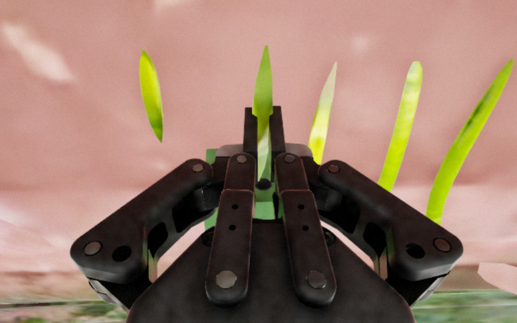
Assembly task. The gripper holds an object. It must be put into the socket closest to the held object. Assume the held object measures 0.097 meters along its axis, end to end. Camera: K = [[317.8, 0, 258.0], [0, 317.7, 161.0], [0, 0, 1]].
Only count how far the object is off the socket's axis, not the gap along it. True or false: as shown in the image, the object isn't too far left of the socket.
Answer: False
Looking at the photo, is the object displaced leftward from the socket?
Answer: Yes
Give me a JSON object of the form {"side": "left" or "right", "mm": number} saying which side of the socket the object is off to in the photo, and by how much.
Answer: {"side": "left", "mm": 3.0}
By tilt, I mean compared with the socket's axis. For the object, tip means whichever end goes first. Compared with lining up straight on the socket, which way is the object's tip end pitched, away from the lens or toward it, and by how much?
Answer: Away from the lens, 12.7°
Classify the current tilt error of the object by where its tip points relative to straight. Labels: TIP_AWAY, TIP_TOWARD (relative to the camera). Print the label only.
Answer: TIP_AWAY
